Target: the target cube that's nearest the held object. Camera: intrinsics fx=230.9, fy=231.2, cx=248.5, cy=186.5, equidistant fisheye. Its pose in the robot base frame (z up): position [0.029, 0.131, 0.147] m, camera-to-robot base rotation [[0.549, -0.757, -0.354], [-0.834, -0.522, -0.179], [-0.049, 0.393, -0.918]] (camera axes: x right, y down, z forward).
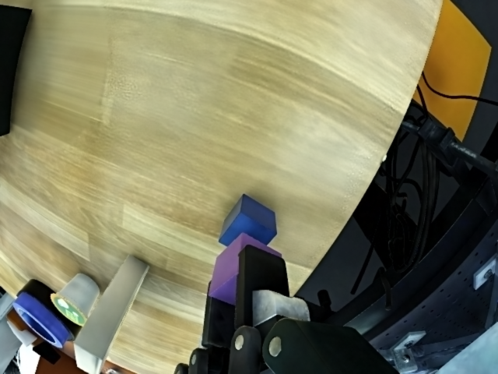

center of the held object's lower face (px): [248, 255]
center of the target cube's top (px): [247, 238]
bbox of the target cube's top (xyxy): [217, 211, 278, 261]
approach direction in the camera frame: [0.05, -0.39, 0.92]
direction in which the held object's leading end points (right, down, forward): [0.06, -0.52, 0.85]
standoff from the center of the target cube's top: 15.0 mm
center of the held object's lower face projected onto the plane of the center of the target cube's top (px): [249, 239]
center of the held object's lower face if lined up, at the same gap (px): [245, 254]
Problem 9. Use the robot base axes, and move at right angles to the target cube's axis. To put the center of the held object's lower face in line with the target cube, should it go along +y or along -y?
+y
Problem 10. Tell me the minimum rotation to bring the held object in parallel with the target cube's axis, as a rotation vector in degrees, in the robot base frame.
[-4, 7, 0]
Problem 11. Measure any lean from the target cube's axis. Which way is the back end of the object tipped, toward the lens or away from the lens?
Away from the lens
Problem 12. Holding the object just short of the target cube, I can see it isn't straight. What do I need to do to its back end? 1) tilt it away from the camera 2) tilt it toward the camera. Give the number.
2
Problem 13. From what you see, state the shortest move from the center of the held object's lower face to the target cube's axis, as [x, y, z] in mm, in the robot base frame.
[-0.2, 1.7, 0.0]
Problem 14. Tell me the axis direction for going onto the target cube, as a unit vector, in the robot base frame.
[0.00, 0.00, -1.00]
